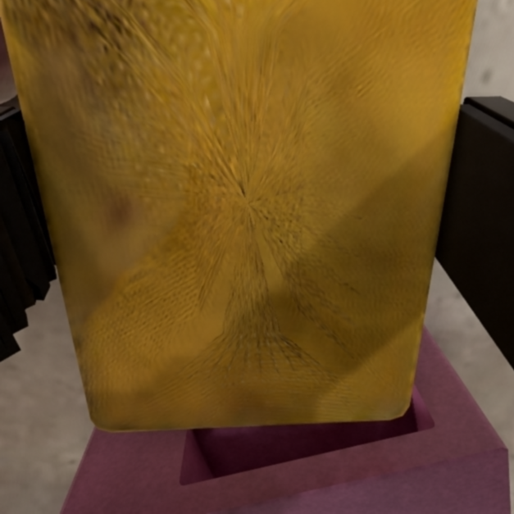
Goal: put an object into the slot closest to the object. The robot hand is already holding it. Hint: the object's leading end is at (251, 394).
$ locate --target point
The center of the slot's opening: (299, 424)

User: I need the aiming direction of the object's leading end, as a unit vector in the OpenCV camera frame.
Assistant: [0.01, 0.92, 0.40]
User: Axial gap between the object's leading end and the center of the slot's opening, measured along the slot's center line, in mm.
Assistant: 26 mm
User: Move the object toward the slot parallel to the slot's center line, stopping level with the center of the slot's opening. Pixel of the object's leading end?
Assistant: (278, 463)
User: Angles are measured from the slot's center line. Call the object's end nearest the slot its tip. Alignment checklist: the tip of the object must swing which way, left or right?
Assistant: right
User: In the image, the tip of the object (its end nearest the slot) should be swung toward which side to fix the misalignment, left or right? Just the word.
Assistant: right
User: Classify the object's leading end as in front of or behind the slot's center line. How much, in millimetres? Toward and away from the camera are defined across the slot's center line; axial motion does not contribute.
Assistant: in front, 10 mm
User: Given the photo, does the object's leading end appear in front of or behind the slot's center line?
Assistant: in front
